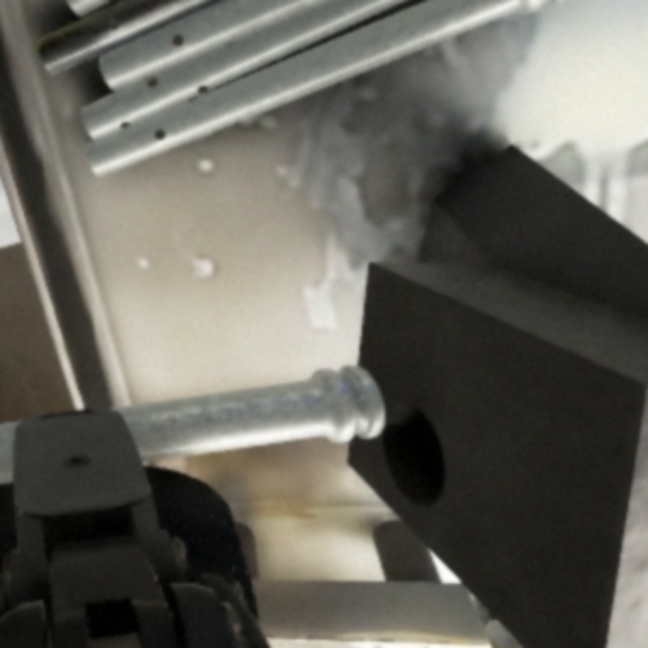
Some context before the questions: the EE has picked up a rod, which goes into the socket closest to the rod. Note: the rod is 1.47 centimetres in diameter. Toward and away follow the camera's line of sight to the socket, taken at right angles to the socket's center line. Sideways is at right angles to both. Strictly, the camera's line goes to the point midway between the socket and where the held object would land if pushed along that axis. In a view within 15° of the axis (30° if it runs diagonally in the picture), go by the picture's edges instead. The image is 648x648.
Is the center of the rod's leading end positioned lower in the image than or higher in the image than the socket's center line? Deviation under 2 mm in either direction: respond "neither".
higher
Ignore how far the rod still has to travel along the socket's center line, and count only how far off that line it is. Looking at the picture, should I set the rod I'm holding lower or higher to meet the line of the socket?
lower
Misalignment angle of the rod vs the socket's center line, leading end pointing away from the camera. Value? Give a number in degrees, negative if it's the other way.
-5
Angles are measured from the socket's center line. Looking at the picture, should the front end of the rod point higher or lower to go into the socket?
lower
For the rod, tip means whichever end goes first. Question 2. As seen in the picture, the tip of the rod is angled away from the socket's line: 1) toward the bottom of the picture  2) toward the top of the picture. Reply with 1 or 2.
2
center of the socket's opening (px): (411, 453)
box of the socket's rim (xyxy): [383, 403, 445, 506]
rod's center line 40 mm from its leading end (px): (183, 426)
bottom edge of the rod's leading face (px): (377, 437)
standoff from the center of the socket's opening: 9 mm
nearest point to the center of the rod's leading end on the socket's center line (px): (371, 453)
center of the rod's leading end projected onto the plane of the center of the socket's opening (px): (407, 400)
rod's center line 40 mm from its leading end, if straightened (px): (183, 398)
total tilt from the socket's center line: 9°
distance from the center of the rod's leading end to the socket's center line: 11 mm
